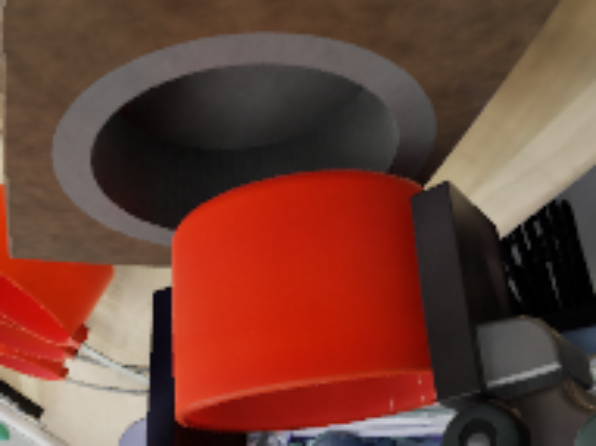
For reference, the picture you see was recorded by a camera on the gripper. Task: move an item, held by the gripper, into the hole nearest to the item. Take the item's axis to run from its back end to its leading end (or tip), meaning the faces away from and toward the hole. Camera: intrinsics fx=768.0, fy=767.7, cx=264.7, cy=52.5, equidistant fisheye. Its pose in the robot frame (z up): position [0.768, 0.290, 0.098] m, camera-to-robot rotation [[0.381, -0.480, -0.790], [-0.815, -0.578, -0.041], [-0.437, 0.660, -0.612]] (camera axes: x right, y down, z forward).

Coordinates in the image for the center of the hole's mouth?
(246, 164)
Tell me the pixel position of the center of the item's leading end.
(304, 225)
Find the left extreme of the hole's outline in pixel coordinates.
(94, 180)
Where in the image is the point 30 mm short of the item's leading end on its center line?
(326, 378)
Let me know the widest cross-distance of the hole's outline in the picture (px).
308 px
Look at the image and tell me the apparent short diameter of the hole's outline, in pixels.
170 px
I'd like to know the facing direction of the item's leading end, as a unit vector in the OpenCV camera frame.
[-0.10, -0.81, 0.58]
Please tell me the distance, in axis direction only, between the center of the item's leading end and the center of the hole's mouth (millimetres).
4.4 mm
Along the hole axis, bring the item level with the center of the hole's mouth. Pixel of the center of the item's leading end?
(301, 205)
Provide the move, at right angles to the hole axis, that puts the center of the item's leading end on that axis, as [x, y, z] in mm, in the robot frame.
[11.2, 14.7, 6.0]
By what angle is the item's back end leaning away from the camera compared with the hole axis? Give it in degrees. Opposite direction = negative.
+5
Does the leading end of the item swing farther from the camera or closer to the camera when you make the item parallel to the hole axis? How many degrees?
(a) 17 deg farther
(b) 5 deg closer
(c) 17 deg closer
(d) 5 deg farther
d
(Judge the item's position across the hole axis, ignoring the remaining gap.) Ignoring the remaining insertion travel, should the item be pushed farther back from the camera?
No.
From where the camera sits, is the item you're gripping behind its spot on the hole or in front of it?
Behind
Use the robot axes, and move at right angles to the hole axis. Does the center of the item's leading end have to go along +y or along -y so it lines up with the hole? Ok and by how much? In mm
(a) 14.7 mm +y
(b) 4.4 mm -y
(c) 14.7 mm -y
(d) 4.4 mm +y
a
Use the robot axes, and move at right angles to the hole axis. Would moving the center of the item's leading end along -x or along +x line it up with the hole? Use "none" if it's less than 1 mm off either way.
+x
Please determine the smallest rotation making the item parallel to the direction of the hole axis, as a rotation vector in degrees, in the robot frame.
[-2, 4, 3]
